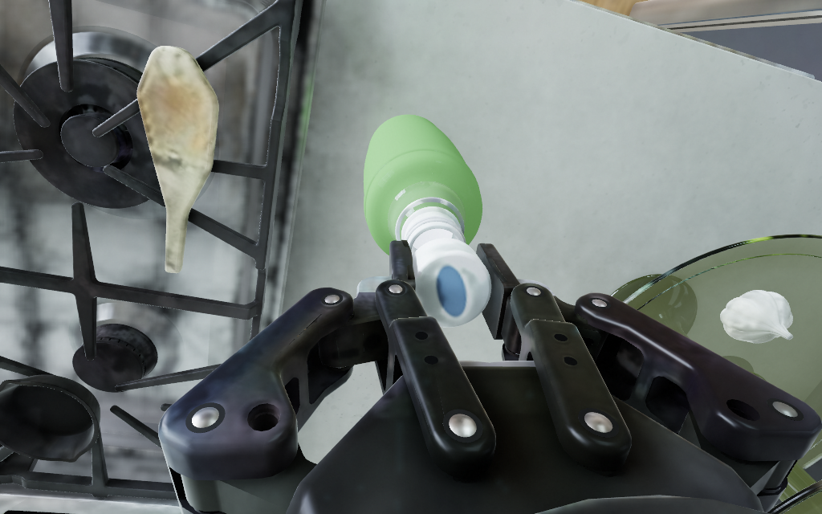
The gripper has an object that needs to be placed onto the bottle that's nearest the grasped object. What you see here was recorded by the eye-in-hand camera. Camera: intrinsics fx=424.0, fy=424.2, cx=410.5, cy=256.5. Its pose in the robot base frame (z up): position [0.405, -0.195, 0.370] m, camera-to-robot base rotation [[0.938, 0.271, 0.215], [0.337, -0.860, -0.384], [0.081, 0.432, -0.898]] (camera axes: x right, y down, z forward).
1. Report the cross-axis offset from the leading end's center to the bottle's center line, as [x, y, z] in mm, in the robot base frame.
[0.1, -0.1, 0.0]
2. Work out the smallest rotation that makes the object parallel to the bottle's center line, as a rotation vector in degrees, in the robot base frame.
[7, 1, 0]
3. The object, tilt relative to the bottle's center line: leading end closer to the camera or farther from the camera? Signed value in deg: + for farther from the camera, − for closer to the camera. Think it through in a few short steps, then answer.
Leading end at (443, 274)
10 mm back along its center line: (448, 284)
If it were straight, that would be at (447, 287)
The difference has a component of 2.6 px closer to the camera
At about 2.33 px/mm, that's 2.6 / 2.33 = 1.1 mm
Its back end leans asin(1.1 / 10) = 6° that way, so its leading end points farther from the camera
=> +6
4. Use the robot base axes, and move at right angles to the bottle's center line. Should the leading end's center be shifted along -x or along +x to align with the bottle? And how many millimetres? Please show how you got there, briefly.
Move right ≈ 0.0 mm, along [0.80, 0.60, 0.00]
Move farther from the camera ≈ 0.2 mm, along [0.60, -0.80, 0.00]
x: 0.0 × 0.8 + 0.2 × 0.6 = 0.1 mm
=> 0.1 mm +x
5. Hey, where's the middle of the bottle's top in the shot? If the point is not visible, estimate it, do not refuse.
(436, 252)
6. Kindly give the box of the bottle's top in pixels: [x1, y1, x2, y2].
[406, 224, 465, 278]
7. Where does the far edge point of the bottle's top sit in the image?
(444, 277)
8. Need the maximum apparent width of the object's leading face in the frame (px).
77
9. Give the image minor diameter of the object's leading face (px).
70
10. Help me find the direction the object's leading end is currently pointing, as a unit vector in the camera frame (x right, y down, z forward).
[-0.10, -0.32, 0.94]
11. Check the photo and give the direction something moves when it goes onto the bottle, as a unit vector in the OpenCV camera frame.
[-0.08, -0.43, 0.90]
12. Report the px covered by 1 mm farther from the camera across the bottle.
2.1
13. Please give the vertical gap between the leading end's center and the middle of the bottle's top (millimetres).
20.9
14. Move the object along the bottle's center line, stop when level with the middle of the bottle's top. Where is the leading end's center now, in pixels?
(436, 252)
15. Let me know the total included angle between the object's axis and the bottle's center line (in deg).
7
